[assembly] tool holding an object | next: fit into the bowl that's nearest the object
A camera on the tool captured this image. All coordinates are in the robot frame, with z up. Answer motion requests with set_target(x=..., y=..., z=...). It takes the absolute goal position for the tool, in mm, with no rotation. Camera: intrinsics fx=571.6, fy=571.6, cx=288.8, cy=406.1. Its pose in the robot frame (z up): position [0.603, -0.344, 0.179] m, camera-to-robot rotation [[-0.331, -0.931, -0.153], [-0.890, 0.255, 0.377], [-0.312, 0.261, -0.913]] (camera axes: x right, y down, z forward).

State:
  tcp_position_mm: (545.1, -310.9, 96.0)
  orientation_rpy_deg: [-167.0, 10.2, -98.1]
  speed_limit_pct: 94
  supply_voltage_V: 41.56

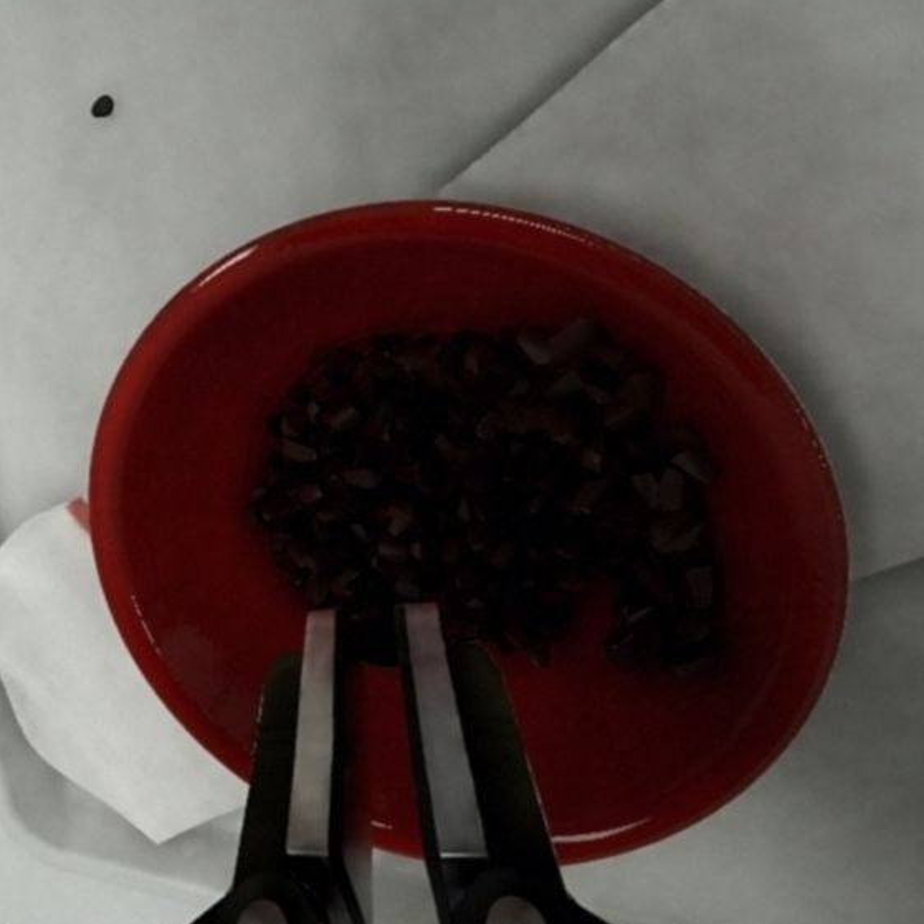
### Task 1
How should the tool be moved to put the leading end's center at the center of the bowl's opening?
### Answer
set_target(x=535.3, y=-307.5, z=63.3)

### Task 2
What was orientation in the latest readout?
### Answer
[-167.0, 10.2, -98.1]
